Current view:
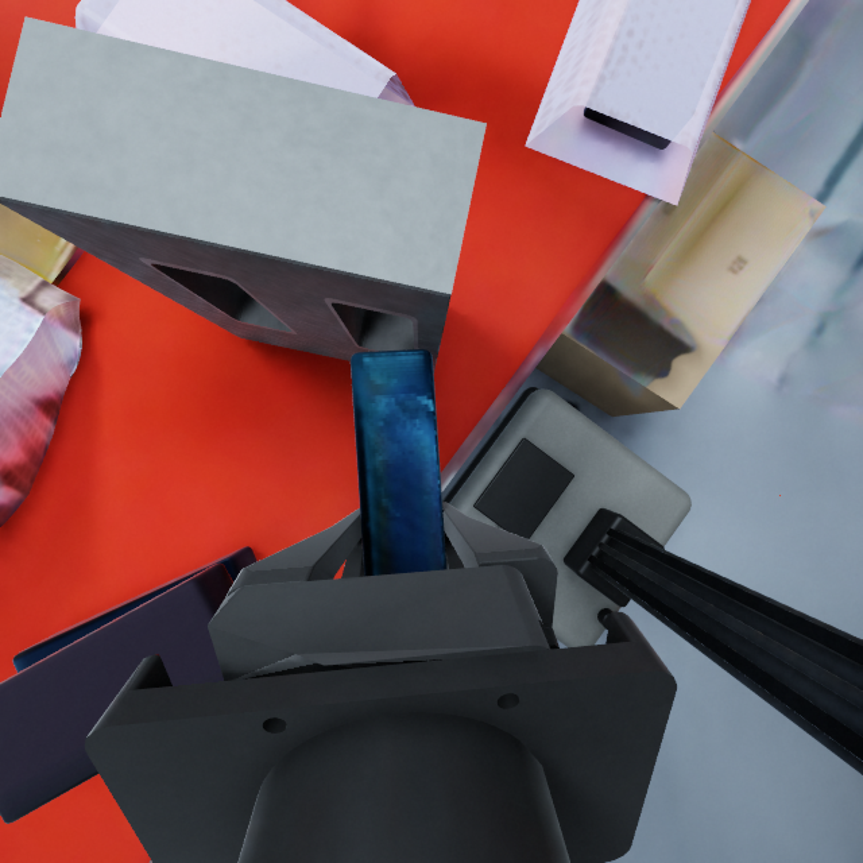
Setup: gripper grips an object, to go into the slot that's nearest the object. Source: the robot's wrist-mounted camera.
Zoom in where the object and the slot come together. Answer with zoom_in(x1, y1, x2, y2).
zoom_in(170, 190, 600, 620)
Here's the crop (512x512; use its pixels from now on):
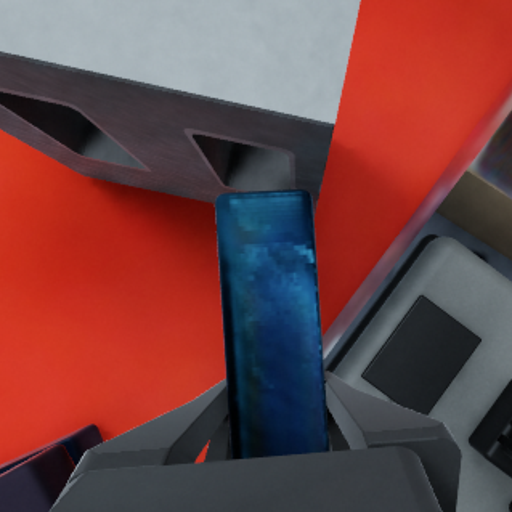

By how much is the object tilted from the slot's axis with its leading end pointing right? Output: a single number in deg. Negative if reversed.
-15

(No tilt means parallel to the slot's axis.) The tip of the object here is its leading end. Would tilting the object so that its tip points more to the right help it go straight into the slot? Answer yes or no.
yes

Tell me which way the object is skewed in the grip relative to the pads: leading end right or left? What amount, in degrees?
0°

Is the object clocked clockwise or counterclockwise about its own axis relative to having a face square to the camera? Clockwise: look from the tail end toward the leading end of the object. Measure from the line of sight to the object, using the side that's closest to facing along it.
Counterclockwise

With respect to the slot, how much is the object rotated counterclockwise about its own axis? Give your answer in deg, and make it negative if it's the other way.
-1

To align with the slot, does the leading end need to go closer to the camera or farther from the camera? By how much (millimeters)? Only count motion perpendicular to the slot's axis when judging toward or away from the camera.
Hard to tell from this view: somewhere between 4 mm closer and 8 mm farther. I'd look again from closer, or from another side.
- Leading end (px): [267, 208]
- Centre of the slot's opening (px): [250, 173]
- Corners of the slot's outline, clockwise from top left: [189, 132], [288, 153], [291, 200], [224, 186]
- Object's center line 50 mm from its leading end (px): [275, 327]
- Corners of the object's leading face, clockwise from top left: [215, 191], [309, 186], [302, 219], [238, 223]
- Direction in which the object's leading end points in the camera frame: [-0.07, -1.00, 0.00]
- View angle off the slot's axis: 76°
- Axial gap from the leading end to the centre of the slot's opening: 14 mm
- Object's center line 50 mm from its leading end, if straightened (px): [243, 325]
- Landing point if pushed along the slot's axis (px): [274, 175]
